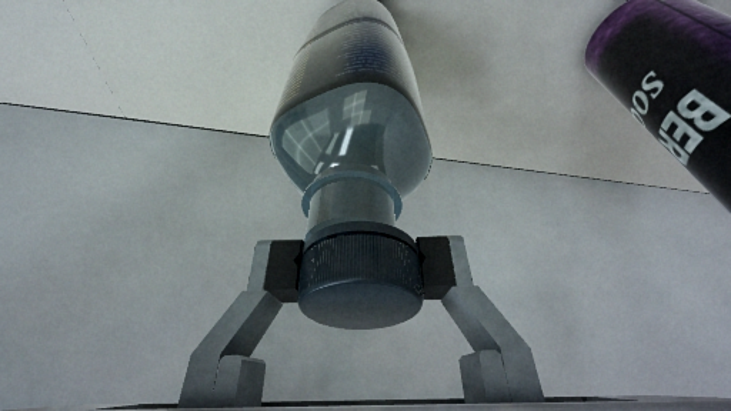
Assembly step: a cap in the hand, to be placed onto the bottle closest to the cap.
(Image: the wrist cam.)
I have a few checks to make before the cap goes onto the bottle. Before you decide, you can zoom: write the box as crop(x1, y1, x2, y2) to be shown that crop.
crop(290, 150, 510, 370)
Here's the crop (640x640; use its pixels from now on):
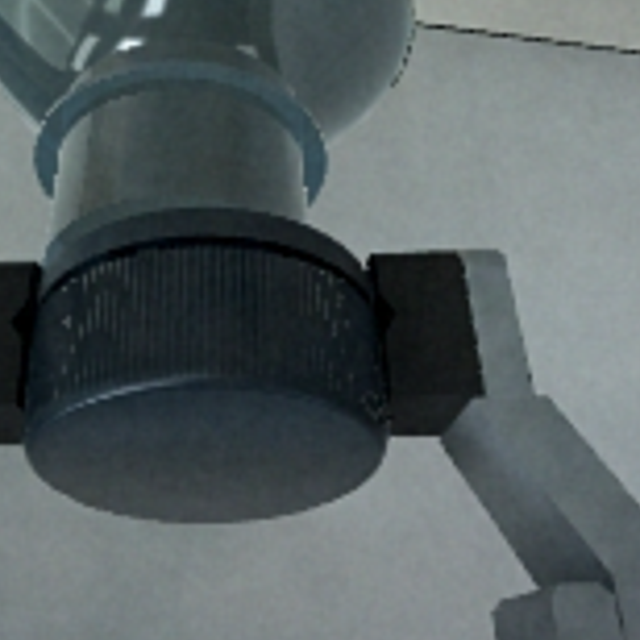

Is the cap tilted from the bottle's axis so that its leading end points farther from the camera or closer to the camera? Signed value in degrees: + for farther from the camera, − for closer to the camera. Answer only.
+1

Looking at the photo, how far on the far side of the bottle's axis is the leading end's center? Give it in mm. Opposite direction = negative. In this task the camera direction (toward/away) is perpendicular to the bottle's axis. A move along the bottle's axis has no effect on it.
-0.4

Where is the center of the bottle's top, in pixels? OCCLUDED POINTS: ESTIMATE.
(177, 277)

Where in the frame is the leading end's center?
(206, 308)

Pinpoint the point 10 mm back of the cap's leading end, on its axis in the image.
(206, 386)

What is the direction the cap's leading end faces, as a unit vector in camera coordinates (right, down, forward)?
[-0.01, -0.76, 0.65]

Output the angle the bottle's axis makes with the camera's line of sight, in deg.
58

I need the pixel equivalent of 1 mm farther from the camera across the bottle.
4.4

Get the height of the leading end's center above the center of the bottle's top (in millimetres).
4.4

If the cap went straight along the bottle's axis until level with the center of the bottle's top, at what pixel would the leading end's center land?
(206, 276)
